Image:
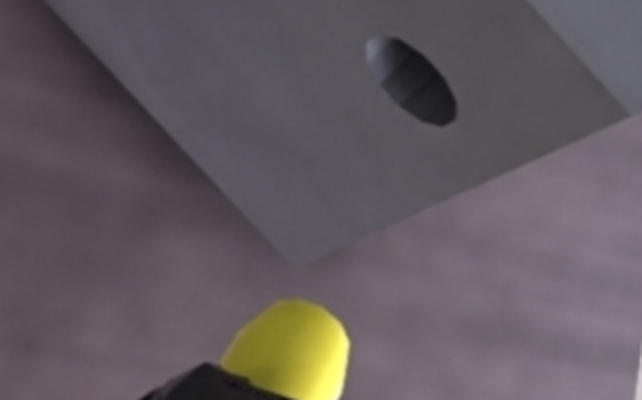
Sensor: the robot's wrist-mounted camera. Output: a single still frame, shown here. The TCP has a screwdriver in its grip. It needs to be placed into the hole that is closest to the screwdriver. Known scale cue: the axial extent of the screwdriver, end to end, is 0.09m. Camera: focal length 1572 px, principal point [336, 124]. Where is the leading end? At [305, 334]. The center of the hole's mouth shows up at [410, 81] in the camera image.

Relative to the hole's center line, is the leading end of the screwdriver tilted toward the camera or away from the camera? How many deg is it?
away, 26 degrees
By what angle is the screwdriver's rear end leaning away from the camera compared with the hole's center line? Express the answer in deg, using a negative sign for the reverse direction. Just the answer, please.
-26
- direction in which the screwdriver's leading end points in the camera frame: [0.36, -0.54, 0.76]
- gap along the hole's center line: 20.9 mm
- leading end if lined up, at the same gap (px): [228, 262]
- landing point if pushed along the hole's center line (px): [484, 147]
